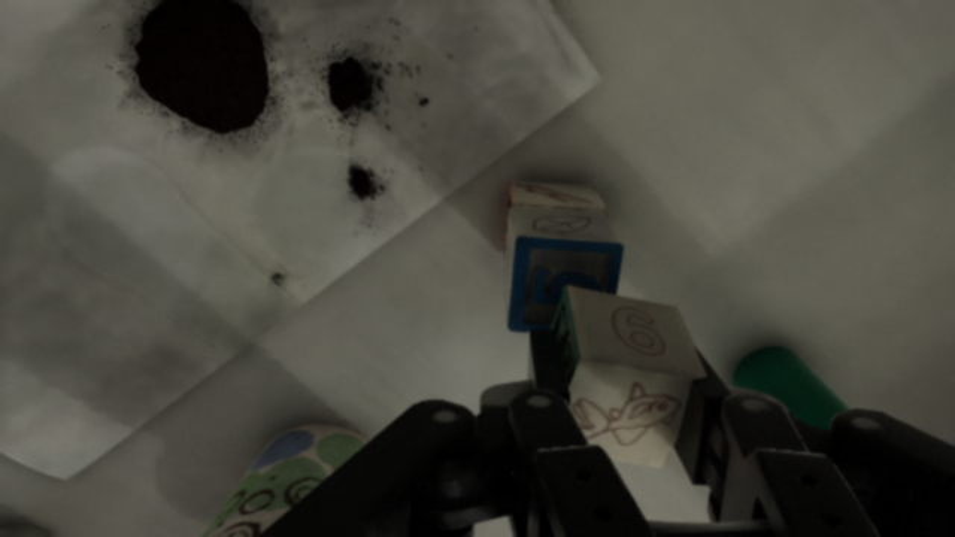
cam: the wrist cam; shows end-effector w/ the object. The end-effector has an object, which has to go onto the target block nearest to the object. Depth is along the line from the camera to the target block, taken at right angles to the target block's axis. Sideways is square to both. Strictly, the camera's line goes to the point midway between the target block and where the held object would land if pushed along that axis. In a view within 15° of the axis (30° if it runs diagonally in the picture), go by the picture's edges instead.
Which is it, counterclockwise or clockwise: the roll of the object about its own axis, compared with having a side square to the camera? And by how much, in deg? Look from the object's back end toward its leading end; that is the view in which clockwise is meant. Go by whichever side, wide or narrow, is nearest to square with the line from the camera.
clockwise, 29.6°

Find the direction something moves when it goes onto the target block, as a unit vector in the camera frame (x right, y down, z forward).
[0.00, -0.38, 0.92]

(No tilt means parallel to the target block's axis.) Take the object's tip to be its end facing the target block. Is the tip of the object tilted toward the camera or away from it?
toward

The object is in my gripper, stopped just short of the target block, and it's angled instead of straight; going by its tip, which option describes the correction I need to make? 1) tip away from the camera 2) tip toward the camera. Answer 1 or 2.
1

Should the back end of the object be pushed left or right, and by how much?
Right, 3.8°

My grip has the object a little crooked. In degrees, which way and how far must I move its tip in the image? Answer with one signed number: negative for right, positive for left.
3.8°

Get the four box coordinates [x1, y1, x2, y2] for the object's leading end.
[535, 283, 676, 387]

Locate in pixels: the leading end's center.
(603, 338)

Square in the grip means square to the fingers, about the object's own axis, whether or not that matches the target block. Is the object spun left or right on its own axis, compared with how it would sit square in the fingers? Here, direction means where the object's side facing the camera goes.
right

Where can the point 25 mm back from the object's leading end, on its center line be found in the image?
(620, 403)

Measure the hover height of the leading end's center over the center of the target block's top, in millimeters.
9.5 mm

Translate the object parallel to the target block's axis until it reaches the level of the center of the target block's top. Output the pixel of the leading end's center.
(597, 322)

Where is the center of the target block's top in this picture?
(564, 289)

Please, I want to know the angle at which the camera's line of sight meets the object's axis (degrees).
39.0°

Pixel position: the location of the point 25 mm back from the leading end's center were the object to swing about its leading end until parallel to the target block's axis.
(623, 389)

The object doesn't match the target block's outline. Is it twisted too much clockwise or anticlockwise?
clockwise

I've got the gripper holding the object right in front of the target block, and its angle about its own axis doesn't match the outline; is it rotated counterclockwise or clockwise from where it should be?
It's rotated 8.4° clockwise from where it should be.

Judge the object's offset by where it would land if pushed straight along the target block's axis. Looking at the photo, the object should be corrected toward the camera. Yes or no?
Yes

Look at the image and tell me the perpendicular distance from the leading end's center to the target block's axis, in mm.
14.4 mm
